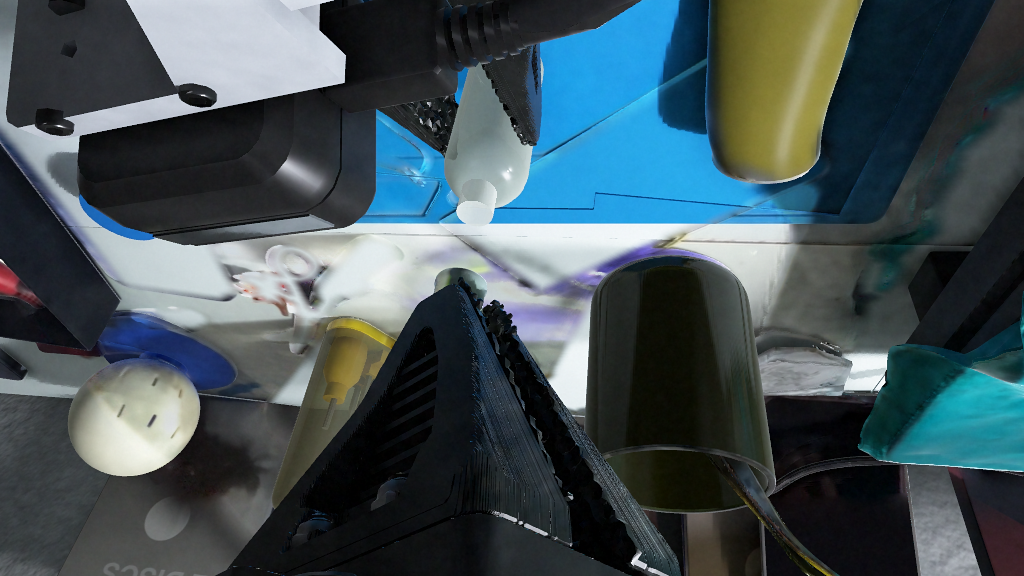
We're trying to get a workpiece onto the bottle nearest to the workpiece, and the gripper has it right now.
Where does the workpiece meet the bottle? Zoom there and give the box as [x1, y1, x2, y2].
[360, 150, 520, 310]
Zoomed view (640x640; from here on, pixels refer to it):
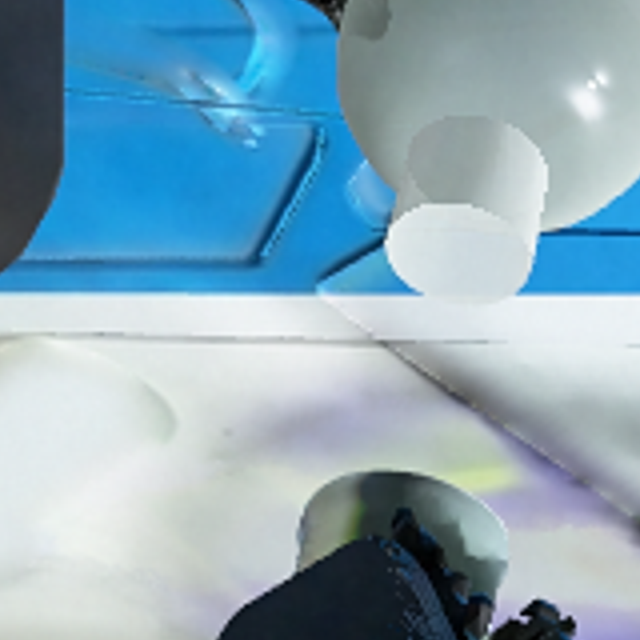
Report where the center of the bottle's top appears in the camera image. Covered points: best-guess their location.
(458, 255)
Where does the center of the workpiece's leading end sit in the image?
(405, 535)
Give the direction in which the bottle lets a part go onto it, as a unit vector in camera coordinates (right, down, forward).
[0.12, -0.80, 0.59]
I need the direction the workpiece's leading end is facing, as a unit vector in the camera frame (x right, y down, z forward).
[0.12, -0.80, 0.59]
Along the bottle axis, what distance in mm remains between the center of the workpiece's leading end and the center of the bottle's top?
21.9 mm
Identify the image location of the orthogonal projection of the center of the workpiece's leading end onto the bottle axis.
(408, 488)
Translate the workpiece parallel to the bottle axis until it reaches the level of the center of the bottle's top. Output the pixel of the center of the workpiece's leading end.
(454, 304)
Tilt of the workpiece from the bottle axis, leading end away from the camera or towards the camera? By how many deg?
0 deg
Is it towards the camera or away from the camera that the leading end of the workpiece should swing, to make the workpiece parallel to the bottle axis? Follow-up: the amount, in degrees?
0 deg
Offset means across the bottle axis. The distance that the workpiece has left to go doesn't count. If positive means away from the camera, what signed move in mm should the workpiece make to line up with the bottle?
-5.4 mm
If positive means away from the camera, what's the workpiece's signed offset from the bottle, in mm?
+5.4 mm
